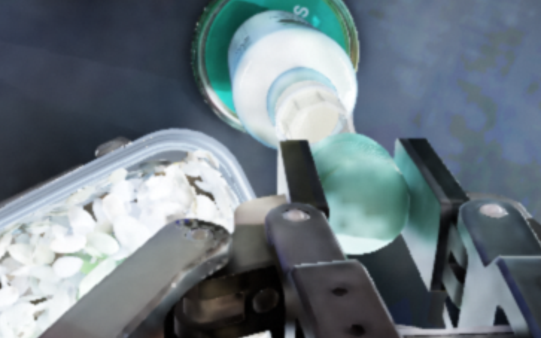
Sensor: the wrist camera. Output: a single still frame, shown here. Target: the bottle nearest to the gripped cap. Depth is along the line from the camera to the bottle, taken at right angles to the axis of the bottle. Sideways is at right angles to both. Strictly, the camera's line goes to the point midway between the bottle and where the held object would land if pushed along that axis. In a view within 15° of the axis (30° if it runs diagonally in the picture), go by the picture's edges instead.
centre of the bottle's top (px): [321, 136]

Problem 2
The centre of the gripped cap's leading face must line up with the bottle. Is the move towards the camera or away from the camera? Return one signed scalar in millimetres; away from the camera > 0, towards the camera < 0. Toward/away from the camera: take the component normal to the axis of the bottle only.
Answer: -7

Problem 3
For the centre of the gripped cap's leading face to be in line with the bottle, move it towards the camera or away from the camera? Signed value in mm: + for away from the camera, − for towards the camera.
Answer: -7
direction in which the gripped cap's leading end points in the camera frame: [-0.02, -0.35, 0.94]
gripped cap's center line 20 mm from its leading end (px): [359, 207]
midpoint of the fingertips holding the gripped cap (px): [347, 174]
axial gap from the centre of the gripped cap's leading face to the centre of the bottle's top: 20 mm
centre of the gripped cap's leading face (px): [344, 177]
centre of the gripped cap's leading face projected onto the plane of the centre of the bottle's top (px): [331, 155]
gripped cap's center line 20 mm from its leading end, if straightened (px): [360, 204]
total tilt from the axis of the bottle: 2°
